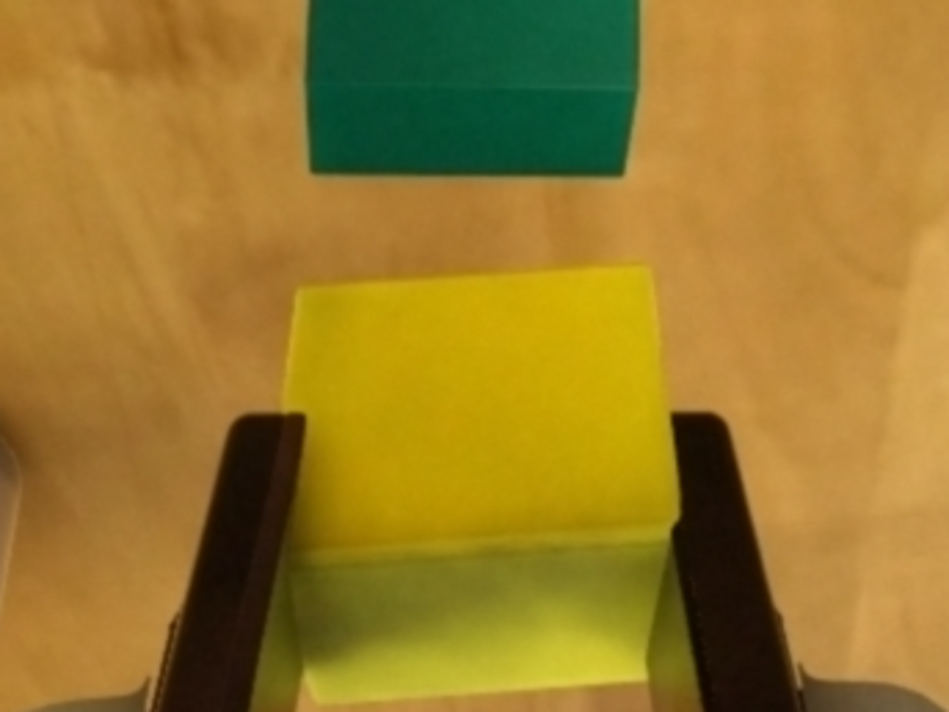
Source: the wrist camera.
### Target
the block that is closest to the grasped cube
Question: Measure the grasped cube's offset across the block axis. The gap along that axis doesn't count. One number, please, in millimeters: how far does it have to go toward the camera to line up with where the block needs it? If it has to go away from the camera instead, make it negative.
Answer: +4 mm
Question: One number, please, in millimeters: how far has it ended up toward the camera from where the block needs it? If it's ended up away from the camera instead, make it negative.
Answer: -4 mm
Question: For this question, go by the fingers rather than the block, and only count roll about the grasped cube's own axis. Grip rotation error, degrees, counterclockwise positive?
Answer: +6°
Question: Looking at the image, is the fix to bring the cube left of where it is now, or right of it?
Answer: The fix is to bring it left.
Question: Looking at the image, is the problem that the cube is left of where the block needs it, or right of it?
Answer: It's right of it.
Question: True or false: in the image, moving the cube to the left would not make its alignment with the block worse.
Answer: True
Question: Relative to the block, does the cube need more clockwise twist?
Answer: Yes.
